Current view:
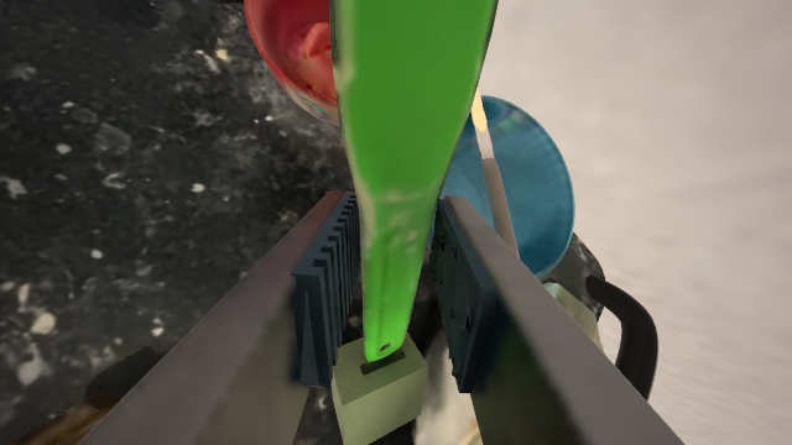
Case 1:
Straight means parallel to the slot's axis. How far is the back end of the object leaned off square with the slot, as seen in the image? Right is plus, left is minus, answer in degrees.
2°

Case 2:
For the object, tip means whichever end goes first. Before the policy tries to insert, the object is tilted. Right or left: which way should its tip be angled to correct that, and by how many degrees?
Right, 2 degrees

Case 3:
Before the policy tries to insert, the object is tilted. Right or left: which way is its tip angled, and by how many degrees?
Left, 2 degrees

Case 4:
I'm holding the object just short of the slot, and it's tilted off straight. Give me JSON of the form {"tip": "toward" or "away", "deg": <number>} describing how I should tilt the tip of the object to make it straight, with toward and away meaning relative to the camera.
{"tip": "toward", "deg": 14}

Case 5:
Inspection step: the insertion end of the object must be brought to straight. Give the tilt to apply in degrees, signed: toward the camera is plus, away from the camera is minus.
14°

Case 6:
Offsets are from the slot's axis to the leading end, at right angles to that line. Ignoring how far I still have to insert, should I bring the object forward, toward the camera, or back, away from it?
I should bring it forward.

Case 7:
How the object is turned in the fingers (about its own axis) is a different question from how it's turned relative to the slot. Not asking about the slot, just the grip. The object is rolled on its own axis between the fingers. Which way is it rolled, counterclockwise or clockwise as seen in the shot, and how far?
Counterclockwise, 29°

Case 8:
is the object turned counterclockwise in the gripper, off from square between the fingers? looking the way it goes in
yes
